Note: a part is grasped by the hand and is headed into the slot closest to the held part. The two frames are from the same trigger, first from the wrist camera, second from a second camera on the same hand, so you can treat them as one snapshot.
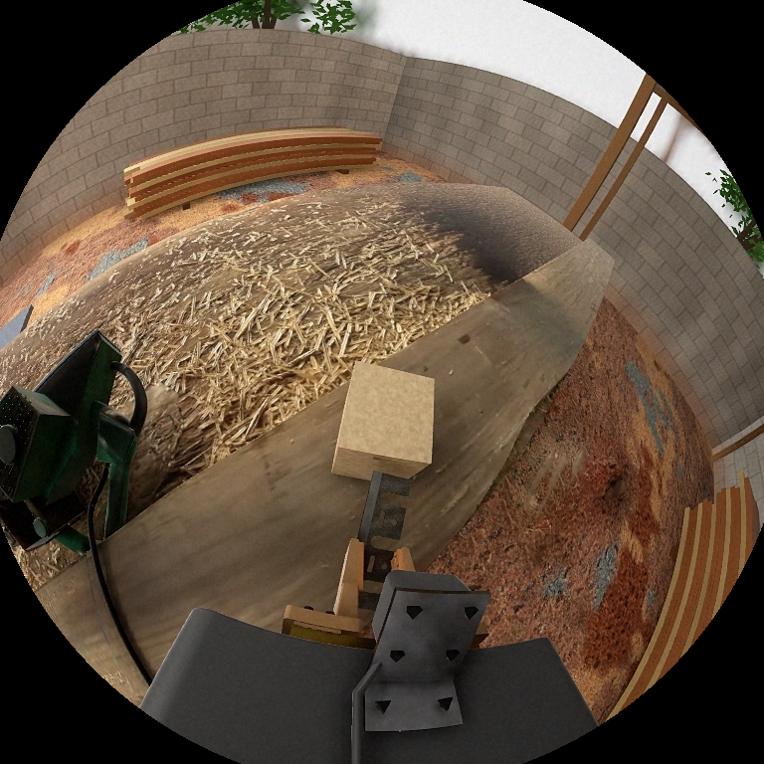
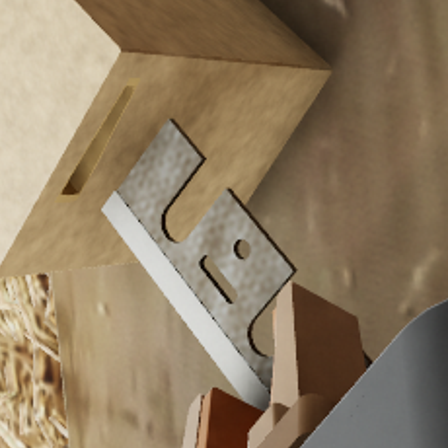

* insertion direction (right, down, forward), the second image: [-0.62, -0.63, 0.47]
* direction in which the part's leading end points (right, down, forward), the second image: [-0.60, -0.69, 0.41]
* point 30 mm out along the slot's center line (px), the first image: (388, 509)
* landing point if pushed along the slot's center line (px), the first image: (393, 463)
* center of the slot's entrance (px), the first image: (394, 461)
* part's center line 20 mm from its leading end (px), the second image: (197, 241)
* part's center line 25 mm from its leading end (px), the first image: (384, 514)
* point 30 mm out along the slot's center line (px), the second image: (192, 246)
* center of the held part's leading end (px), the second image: (137, 165)
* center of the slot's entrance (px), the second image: (99, 141)
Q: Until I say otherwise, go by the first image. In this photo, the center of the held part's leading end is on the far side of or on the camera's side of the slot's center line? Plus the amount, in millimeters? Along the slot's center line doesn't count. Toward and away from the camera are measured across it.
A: far side, 3.5 mm
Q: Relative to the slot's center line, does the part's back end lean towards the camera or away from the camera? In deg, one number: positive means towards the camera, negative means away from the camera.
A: -1
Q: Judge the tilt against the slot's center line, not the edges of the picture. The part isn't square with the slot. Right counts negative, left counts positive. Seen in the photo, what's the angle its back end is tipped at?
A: 5°
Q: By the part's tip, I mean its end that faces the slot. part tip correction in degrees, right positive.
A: -5
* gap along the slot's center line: 8.0 mm
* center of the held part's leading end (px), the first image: (392, 475)
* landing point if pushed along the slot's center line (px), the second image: (114, 138)
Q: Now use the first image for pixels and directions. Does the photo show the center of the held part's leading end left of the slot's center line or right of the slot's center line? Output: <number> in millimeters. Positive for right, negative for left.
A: -0.1
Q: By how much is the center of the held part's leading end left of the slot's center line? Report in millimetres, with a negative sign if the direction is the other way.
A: 0.1
